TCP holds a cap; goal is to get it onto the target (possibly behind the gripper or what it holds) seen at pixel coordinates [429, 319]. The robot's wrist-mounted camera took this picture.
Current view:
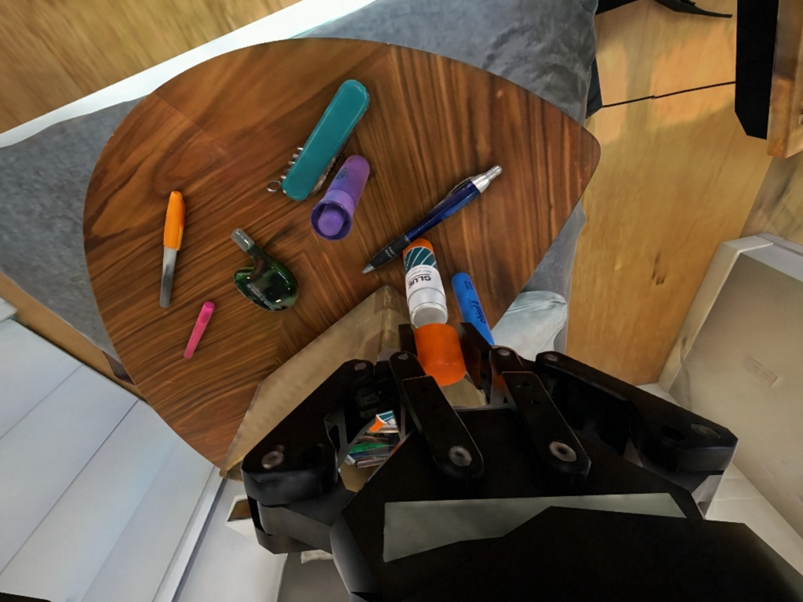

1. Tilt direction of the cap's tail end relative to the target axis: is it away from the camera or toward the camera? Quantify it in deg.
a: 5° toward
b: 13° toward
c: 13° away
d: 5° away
c

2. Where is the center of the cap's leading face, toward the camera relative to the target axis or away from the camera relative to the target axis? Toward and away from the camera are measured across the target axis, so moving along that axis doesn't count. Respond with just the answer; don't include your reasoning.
Toward

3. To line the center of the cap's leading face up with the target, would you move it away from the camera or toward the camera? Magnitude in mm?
Away, 1.5 mm

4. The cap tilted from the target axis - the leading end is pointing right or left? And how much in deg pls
0°

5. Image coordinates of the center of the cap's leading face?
(433,336)

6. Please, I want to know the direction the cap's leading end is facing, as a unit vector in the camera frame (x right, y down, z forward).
[-0.06, -0.75, 0.66]

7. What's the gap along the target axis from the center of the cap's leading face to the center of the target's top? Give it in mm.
17.4 mm

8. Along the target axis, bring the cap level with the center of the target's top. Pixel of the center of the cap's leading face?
(430,318)

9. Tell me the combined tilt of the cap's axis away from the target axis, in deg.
13°
